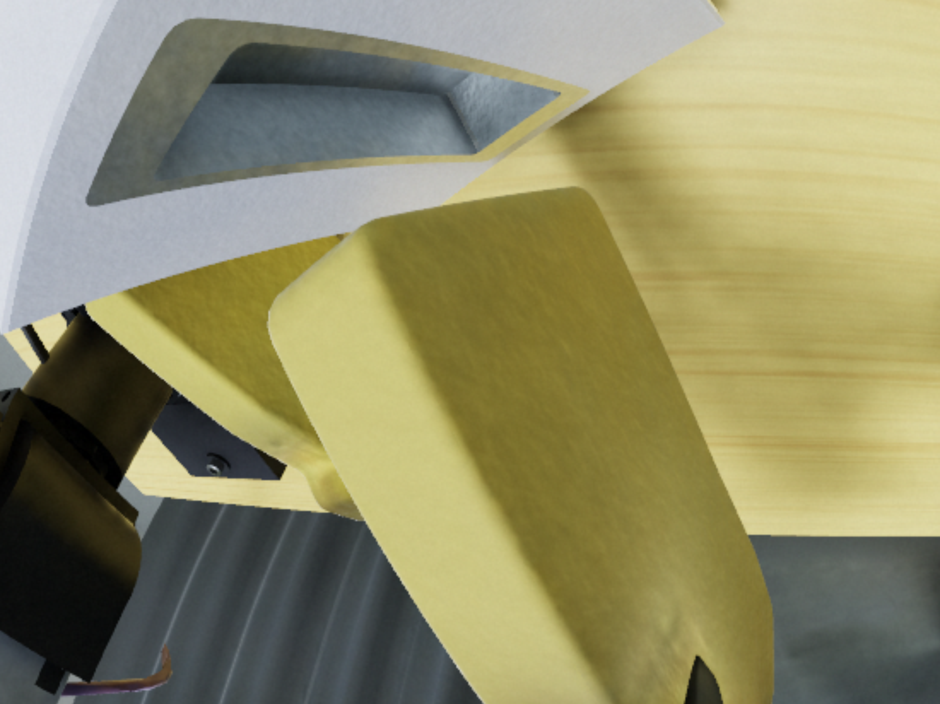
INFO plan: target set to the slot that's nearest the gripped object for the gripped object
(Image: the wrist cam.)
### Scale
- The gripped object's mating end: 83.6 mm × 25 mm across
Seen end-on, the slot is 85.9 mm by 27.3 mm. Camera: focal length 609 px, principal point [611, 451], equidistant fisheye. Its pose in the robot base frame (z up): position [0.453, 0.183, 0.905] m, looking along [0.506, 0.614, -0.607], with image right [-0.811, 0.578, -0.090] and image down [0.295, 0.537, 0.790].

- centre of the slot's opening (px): [398, 115]
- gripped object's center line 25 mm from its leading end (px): [512, 339]
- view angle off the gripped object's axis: 80.4°
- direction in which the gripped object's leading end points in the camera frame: [-0.43, -0.86, -0.28]
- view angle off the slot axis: 65.7°
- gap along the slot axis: 20.6 mm
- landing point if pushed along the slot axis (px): [409, 135]
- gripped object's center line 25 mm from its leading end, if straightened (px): [515, 338]
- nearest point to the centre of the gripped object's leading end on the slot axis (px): [448, 210]
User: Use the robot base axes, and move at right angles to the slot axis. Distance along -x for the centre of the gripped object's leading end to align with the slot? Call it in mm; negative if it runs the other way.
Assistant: 6.4
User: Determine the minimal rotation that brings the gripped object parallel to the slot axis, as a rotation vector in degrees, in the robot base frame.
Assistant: [2, -1, 3]
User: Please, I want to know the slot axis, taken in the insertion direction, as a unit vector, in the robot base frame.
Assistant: [0.00, -0.86, -0.50]
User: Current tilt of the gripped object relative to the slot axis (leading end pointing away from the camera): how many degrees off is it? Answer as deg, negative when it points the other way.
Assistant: -3.2
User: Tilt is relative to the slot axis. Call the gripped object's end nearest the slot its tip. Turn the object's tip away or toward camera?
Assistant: away
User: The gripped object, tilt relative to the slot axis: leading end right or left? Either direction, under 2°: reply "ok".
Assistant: ok
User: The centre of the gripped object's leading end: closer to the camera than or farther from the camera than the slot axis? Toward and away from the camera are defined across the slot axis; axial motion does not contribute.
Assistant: farther
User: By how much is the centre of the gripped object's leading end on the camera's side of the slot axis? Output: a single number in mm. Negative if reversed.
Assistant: -11.4
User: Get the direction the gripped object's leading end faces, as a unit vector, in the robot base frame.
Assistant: [-0.05, -0.88, -0.47]
